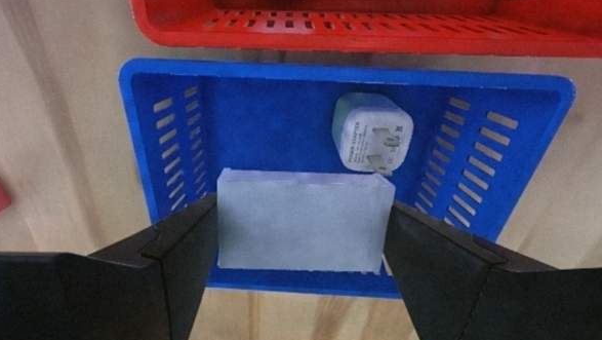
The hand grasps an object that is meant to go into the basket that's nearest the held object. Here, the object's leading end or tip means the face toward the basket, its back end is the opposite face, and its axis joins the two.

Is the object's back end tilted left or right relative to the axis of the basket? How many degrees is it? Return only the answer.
Right, 6°
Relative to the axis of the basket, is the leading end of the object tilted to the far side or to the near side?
Far side
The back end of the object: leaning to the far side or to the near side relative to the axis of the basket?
Near side
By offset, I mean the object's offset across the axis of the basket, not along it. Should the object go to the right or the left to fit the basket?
It should go to the right.
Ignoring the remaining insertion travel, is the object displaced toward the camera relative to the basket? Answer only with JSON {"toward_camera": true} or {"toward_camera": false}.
{"toward_camera": true}
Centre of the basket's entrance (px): (324, 207)
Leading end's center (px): (299, 211)
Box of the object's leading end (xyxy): [223, 167, 379, 249]
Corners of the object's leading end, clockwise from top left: (223, 167), (379, 173), (366, 249), (224, 246)
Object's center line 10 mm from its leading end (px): (302, 222)
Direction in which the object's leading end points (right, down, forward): [-0.02, -0.32, 0.95]
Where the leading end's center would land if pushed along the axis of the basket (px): (298, 200)
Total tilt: 12°
